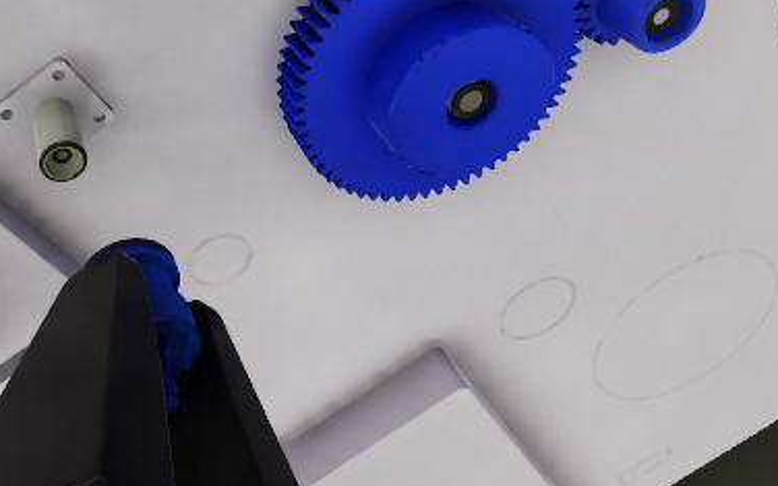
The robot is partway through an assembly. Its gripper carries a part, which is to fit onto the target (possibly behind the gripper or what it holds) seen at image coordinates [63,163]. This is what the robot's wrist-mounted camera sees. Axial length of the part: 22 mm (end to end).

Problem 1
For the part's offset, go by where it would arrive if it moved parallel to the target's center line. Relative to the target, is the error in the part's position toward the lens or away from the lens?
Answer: Away from the lens

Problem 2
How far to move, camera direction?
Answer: 3.0 mm toward the camera.

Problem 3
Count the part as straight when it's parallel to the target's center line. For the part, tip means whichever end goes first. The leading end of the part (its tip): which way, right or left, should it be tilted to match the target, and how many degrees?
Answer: Right, 2°

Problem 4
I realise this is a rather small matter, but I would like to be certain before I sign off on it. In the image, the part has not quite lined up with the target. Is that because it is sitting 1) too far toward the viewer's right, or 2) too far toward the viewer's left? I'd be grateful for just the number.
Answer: 1

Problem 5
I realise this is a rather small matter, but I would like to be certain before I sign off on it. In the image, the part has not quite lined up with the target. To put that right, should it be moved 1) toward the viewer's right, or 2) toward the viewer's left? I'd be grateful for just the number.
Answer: 2
